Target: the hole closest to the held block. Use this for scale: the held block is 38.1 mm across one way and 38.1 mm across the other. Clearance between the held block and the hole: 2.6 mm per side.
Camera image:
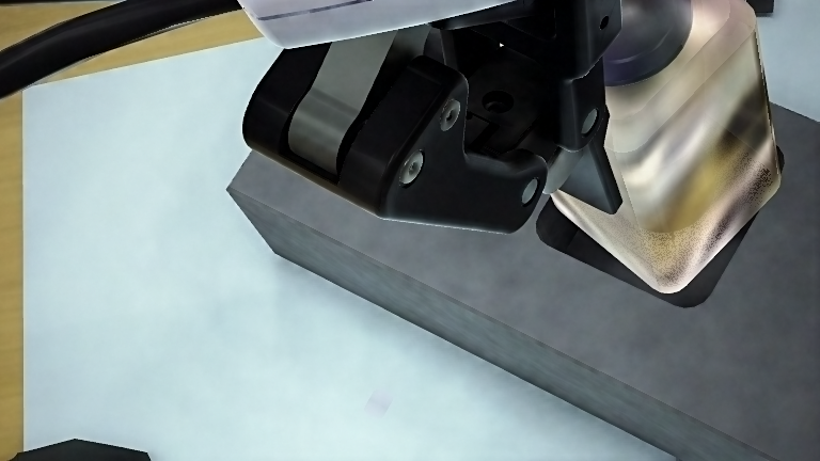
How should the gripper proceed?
Twist the held block 13.9° anticlockwise, as seen from its tail end. Then slide it straight in.
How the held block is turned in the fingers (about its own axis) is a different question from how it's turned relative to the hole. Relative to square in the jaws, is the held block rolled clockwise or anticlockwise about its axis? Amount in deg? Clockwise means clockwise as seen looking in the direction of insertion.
Clockwise, 11.8°
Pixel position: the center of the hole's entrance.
(658, 193)
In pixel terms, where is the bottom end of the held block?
(665, 189)
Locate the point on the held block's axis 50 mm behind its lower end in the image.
(636, 86)
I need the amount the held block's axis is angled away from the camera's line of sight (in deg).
24.9°
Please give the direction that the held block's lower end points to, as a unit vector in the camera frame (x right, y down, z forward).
[0.23, 0.39, 0.89]
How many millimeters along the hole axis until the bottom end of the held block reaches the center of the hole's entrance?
2.1 mm
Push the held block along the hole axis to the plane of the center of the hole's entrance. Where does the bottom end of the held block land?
(667, 193)
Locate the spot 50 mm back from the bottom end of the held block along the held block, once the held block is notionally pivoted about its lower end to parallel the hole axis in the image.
(632, 81)
